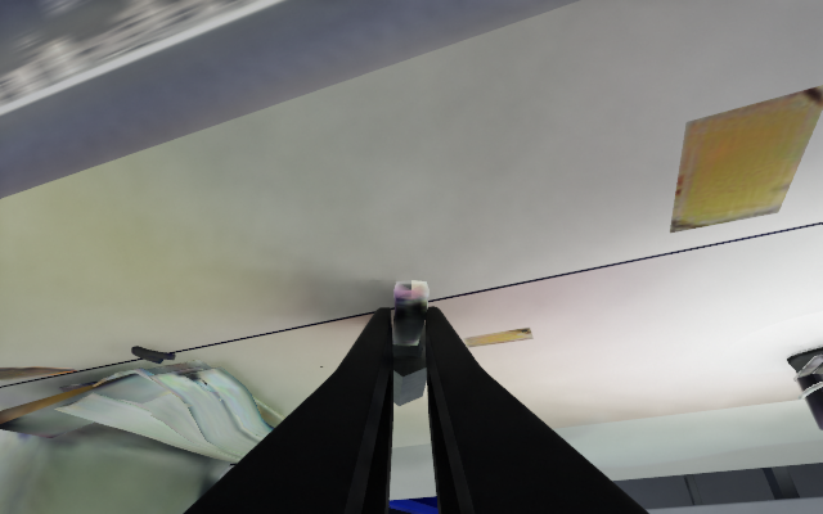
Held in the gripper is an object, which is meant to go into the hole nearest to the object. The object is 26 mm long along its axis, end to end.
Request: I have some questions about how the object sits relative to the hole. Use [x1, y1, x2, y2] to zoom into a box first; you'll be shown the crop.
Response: [340, 260, 470, 390]
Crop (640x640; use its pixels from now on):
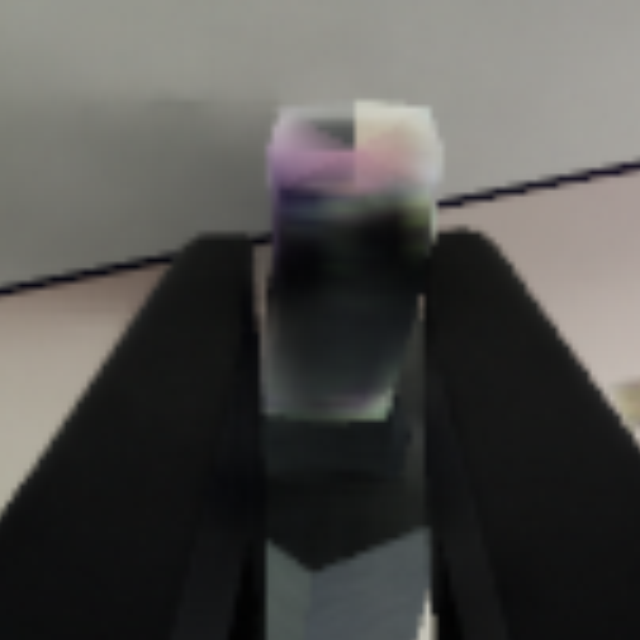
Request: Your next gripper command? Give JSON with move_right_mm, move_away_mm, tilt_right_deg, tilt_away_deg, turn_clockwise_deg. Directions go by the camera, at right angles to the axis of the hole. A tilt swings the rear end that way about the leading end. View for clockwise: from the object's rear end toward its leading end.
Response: {"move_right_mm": 0.5, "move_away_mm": -2.4, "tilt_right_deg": 0, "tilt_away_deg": 1, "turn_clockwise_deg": 0}
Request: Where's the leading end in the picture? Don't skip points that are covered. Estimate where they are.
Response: (325, 381)
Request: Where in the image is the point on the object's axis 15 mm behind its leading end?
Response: (341, 257)
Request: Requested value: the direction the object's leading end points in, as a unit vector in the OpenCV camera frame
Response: [-0.06, 0.54, 0.84]
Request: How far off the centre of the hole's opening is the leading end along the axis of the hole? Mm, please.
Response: 1.5 mm
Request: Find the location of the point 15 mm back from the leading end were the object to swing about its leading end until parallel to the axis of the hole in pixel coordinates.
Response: (341, 252)
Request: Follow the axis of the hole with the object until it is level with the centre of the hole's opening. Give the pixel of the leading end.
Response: (323, 393)
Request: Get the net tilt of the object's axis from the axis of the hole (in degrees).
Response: 1
